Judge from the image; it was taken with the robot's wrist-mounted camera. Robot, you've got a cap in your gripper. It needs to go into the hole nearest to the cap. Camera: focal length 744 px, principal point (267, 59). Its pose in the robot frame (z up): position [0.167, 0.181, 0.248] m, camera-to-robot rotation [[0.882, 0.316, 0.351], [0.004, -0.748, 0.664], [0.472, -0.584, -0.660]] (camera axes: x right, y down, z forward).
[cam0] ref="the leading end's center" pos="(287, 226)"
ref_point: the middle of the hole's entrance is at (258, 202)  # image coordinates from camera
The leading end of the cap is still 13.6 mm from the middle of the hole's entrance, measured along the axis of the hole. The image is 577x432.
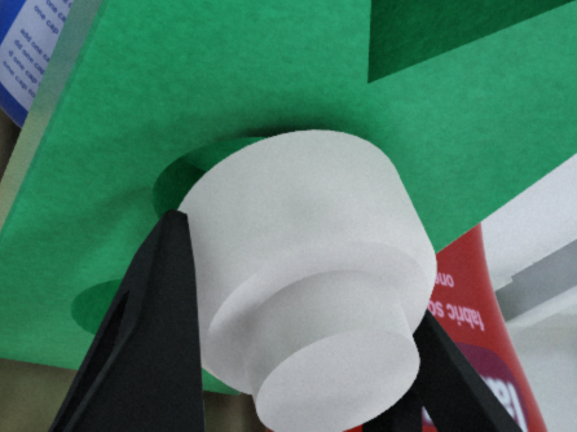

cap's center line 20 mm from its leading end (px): (315, 314)
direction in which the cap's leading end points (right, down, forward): [-0.21, -0.56, 0.81]
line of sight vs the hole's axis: 59 degrees
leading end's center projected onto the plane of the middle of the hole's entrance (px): (286, 166)
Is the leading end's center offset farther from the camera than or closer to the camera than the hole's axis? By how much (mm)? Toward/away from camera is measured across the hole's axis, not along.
14.0 mm closer
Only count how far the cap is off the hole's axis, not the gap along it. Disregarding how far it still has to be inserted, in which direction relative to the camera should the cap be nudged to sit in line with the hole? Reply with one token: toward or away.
away
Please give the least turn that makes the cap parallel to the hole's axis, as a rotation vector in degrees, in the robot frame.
[18, 0, -4]
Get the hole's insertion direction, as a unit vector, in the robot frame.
[0.00, 1.00, 0.00]
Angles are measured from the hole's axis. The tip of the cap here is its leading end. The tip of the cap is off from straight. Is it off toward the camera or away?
away
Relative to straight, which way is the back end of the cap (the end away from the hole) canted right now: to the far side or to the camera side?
Camera side
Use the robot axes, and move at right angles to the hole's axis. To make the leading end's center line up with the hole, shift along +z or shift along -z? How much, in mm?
15.1 mm -z
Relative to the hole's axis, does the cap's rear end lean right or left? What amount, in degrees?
12 degrees right
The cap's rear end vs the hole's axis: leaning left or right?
right
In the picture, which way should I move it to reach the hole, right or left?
left
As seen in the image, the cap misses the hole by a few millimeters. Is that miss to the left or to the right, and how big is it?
To the right, 5.8 mm
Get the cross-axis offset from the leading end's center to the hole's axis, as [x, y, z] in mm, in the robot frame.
[1.5, 0.0, -15.1]
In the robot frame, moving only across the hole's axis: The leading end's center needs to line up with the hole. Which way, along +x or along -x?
+x
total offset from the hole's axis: 15.1 mm
